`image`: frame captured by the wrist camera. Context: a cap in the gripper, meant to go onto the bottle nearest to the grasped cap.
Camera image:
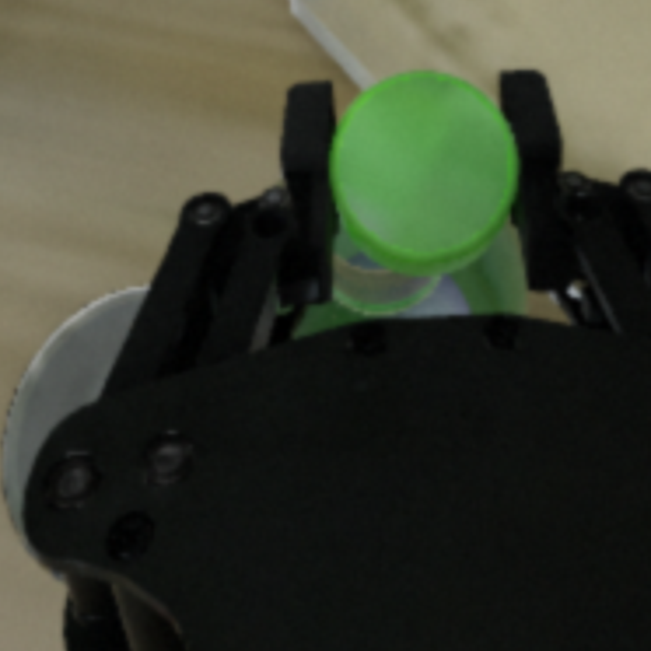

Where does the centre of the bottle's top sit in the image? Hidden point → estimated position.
[378, 204]
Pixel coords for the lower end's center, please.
[422, 181]
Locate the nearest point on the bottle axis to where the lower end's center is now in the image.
[376, 195]
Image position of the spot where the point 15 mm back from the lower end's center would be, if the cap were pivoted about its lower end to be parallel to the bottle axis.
[421, 149]
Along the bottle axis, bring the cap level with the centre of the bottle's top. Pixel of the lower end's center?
[422, 190]
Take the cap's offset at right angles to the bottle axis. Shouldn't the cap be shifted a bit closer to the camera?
Yes
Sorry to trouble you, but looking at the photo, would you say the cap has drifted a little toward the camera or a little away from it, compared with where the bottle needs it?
away
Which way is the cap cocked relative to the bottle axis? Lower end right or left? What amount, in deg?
Right, 1°
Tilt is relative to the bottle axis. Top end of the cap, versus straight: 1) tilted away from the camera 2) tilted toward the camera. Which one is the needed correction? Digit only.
1
